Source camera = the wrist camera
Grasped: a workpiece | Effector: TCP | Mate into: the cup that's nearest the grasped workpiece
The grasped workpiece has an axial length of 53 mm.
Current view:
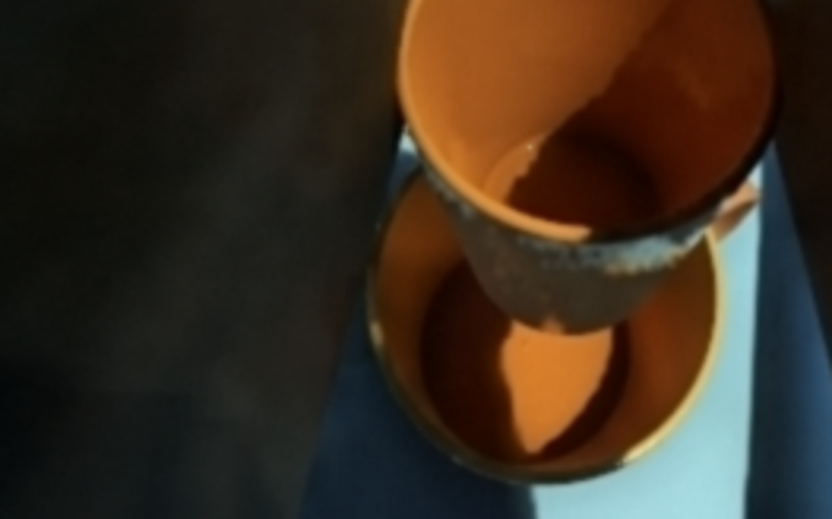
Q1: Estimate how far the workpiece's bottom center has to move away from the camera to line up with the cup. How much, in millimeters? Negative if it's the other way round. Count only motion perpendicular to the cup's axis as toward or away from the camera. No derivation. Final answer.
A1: -0.6
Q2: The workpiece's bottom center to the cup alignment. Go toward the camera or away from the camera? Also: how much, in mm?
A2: toward, 0.6 mm
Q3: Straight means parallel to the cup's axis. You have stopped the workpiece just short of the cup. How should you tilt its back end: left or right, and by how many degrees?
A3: Right, 4°
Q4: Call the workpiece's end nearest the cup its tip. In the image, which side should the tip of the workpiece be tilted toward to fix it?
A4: Left
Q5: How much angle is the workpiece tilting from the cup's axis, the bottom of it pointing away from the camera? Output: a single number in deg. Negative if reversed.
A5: 2
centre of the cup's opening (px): [550, 272]
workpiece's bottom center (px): [569, 227]
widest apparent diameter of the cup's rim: 353 px
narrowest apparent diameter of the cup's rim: 335 px
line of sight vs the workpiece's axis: 20°
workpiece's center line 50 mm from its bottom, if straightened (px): [630, 54]
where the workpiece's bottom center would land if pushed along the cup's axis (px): [554, 269]
